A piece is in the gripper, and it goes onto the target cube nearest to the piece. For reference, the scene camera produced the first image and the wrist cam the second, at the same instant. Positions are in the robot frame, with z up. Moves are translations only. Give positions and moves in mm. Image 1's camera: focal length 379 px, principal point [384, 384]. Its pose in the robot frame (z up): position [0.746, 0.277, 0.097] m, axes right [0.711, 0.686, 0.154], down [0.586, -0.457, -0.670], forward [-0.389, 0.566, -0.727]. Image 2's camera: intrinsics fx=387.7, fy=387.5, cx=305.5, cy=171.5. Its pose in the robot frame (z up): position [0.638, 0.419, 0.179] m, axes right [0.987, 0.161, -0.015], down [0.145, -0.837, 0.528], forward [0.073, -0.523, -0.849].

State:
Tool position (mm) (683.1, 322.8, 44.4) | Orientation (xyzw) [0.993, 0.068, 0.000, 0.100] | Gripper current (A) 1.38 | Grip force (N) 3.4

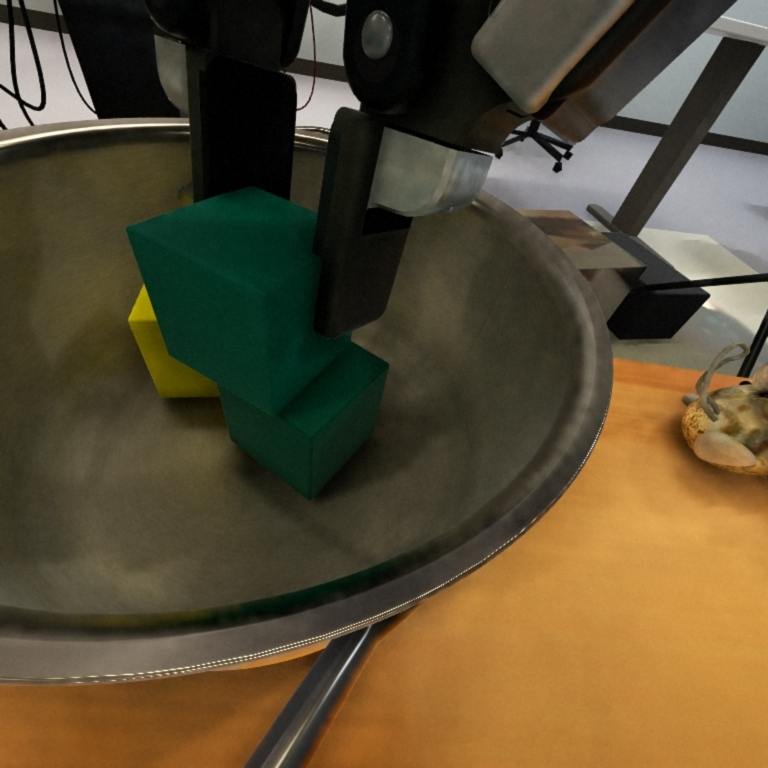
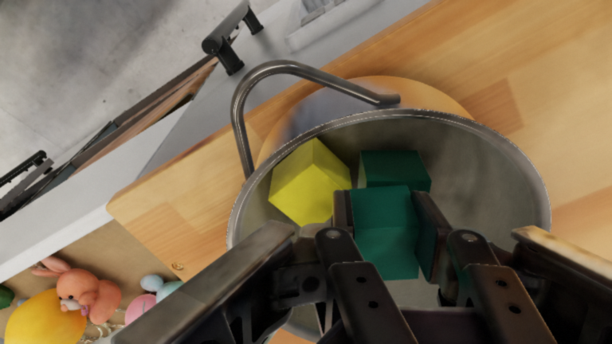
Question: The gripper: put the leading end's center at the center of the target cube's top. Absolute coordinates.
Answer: (692.2, 327.4, 43.8)
